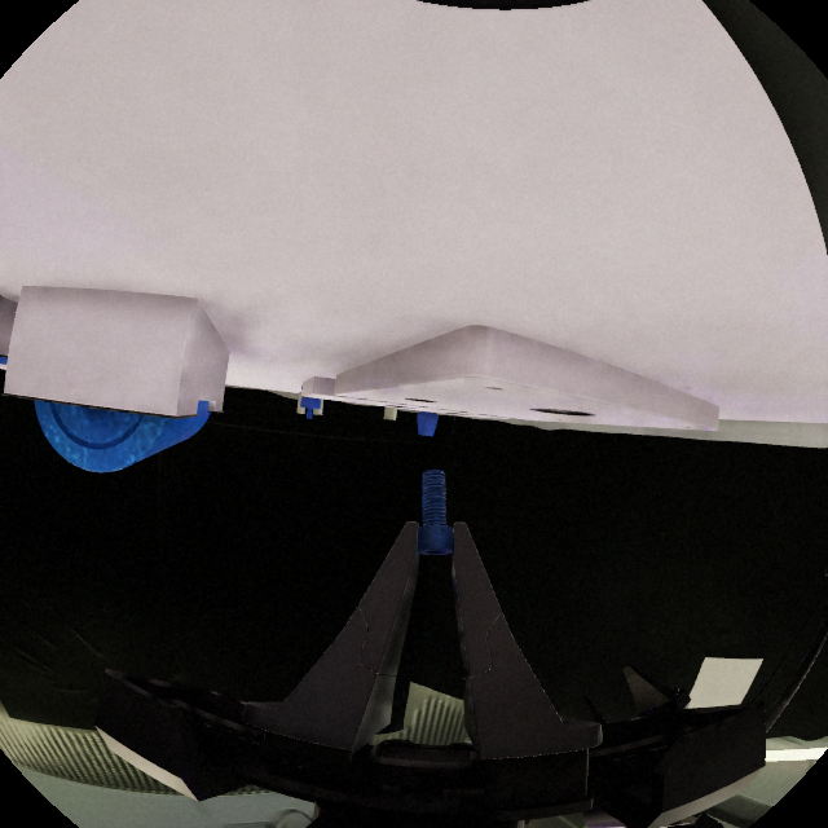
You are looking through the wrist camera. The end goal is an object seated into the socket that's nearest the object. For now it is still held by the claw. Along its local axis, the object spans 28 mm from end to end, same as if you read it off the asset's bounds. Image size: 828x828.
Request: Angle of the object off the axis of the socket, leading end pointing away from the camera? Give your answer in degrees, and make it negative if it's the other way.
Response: 29
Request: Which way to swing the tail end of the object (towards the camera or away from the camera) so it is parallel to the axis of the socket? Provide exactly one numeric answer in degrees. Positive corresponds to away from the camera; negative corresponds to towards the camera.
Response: 29
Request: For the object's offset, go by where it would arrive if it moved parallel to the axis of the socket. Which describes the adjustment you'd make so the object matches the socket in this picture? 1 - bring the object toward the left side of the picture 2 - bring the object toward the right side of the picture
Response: 1
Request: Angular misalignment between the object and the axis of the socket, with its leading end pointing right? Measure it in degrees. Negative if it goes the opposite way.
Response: -6
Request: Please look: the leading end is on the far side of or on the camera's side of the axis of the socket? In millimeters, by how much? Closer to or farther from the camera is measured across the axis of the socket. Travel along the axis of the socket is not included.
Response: Unclear from this view: somewhere between 17.0 mm to the camera's side and 11.0 mm to the far side. I'd look again from closer, or from another side.
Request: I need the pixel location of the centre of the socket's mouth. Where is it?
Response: (421, 400)
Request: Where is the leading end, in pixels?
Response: (433, 473)
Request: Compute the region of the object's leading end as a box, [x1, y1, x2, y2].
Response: [422, 469, 445, 477]
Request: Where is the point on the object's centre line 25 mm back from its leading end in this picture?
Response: (435, 543)
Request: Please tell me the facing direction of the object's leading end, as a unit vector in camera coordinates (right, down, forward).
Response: [0.00, -0.86, 0.51]
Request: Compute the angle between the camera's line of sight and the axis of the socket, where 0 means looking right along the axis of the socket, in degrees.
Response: 87°
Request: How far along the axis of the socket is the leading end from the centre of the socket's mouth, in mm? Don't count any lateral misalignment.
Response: 25.2 mm
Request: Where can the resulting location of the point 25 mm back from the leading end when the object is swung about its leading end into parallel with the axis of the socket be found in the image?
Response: (426, 540)
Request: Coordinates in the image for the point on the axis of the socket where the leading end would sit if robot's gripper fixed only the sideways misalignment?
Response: (413, 471)
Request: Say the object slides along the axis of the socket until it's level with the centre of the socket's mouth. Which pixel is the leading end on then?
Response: (441, 402)
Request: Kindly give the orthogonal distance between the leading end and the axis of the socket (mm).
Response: 7.3 mm
